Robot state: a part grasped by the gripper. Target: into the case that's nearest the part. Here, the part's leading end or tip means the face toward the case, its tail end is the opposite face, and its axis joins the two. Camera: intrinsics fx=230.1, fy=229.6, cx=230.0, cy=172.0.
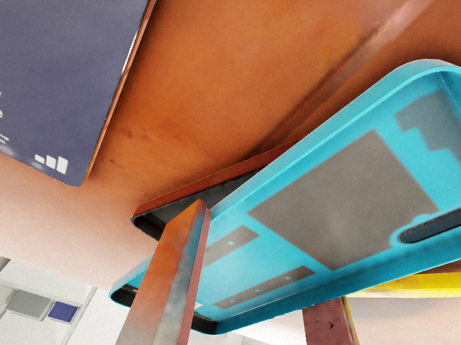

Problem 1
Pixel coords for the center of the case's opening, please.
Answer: (283, 229)
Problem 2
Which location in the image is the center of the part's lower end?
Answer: (264, 256)
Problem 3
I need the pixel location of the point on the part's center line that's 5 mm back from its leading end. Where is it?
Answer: (264, 266)
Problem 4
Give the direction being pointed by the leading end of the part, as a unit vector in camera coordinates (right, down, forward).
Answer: [0.06, -0.63, 0.78]
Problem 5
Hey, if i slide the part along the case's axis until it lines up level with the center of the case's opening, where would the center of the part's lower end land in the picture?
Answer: (266, 227)
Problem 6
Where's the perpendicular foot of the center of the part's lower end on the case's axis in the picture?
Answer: (282, 258)
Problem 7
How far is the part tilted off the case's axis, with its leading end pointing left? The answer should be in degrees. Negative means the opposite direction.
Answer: 8.1
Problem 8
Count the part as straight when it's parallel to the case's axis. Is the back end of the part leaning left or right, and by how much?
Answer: Right, 8.1°
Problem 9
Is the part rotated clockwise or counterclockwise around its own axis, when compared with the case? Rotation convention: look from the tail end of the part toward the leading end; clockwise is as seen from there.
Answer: Counterclockwise
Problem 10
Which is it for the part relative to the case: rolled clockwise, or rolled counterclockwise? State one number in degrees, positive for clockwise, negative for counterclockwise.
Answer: -11.4
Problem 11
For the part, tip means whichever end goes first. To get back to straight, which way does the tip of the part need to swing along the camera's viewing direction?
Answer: Toward the camera
